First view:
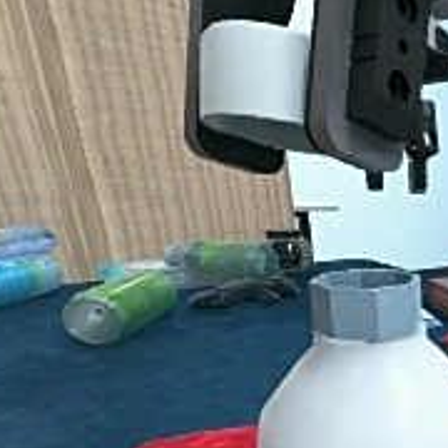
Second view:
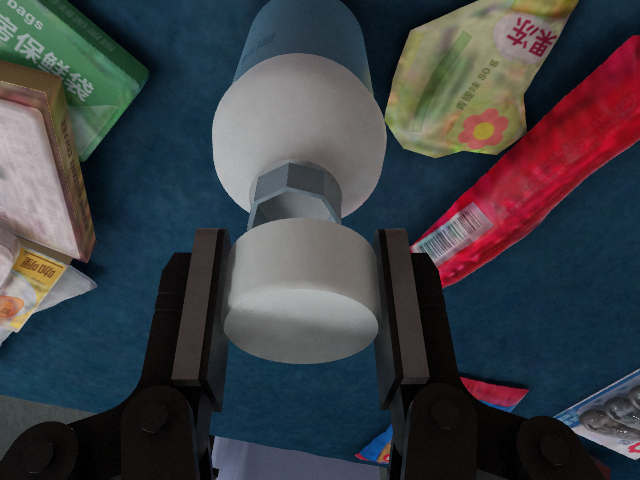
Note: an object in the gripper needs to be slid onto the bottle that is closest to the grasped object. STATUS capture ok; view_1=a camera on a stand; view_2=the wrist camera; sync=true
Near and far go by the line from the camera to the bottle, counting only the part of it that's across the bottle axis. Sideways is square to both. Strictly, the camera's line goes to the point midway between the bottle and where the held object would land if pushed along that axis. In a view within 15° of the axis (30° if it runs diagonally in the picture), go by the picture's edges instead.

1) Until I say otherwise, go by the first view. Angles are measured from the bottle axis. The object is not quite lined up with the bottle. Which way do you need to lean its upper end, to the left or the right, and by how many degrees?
To the left, 7°

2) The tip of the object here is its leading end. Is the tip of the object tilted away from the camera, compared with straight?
No

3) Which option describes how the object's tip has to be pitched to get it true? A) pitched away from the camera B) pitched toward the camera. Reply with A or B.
A

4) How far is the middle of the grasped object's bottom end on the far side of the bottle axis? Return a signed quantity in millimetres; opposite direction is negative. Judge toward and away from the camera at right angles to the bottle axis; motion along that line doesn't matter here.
-8

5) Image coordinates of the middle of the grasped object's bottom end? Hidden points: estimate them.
(292,138)

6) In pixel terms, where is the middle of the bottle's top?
(367,278)

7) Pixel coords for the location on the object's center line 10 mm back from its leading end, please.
(293,93)

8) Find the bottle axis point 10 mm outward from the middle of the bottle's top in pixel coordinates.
(364,242)

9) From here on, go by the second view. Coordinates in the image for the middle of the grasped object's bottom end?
(302,266)

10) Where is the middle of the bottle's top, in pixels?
(293,226)

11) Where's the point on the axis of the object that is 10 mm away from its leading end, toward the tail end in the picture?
(302,301)

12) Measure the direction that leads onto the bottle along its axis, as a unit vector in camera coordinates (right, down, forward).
[0.01, -0.65, 0.76]

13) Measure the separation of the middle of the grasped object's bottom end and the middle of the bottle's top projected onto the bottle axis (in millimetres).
35

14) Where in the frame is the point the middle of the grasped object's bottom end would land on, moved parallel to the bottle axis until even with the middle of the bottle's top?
(306,184)

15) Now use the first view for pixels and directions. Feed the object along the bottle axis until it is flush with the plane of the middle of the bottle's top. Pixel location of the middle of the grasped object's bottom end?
(310,286)
